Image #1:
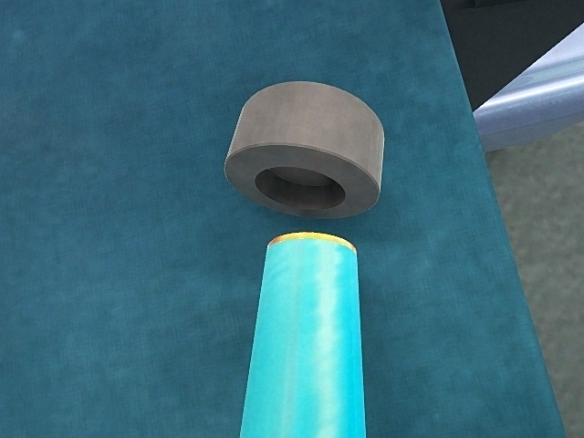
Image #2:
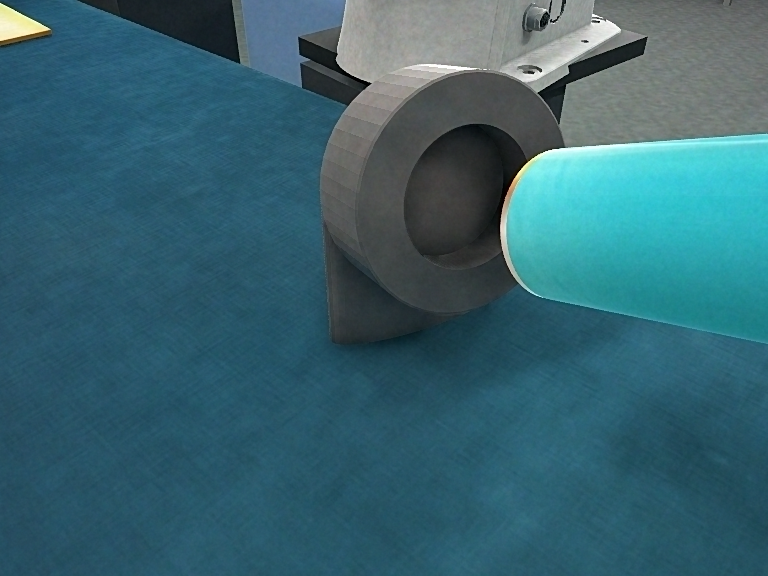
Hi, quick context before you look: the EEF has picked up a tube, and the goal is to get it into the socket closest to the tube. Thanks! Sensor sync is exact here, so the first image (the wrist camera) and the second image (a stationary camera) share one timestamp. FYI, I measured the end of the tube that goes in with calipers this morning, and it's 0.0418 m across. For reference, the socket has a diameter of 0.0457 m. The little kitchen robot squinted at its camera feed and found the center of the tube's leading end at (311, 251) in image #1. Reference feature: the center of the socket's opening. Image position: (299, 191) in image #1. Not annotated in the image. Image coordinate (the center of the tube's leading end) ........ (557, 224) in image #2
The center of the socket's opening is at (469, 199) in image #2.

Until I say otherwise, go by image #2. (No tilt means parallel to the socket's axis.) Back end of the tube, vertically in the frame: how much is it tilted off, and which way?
12°, up
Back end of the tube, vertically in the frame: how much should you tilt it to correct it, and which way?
12°, down
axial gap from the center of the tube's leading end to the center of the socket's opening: 28.5 mm
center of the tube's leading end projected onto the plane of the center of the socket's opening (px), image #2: (499, 201)
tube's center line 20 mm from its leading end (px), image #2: (613, 228)
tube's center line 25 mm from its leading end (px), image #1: (308, 306)
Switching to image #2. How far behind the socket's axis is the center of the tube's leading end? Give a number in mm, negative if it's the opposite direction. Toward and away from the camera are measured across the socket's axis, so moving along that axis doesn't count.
10.9
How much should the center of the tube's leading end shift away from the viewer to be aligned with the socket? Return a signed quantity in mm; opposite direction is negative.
-10.9
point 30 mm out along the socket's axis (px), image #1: (288, 249)
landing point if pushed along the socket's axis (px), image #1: (320, 197)
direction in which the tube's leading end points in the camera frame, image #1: [0.08, -0.86, 0.49]
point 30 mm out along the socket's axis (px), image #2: (528, 224)
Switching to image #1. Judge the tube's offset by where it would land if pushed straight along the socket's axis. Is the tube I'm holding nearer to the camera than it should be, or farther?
It's farther than it should be.
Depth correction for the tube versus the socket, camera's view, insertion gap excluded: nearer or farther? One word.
nearer
